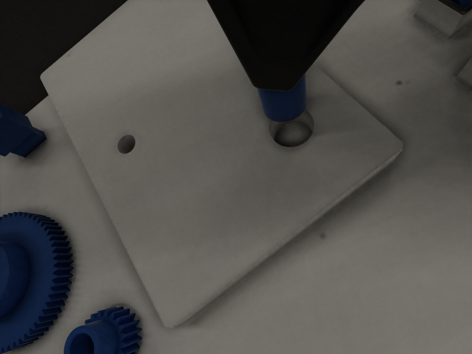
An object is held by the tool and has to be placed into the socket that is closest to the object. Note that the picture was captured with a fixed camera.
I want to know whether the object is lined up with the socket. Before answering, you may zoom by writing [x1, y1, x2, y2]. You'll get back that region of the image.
[240, 70, 350, 180]
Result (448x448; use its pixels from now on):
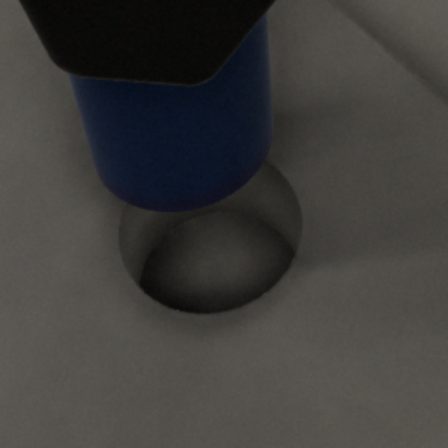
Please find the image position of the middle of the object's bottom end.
(181, 139)
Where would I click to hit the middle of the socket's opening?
(208, 228)
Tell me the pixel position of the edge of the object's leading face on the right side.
(272, 118)
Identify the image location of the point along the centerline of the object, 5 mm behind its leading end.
(174, 102)
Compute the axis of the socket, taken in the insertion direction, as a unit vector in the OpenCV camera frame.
[0.26, 0.26, 0.93]
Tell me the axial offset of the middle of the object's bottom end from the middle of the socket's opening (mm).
8 mm
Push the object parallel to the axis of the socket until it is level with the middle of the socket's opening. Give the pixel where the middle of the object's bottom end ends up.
(190, 184)
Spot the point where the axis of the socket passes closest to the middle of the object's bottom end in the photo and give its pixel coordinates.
(200, 186)
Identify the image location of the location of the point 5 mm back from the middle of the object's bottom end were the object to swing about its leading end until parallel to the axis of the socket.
(175, 110)
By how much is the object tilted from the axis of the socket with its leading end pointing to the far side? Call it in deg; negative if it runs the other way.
-8.6
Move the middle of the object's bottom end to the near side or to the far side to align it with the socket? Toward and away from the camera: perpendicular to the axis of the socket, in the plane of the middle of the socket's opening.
Near side
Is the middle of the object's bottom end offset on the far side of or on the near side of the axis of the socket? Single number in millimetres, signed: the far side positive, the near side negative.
5
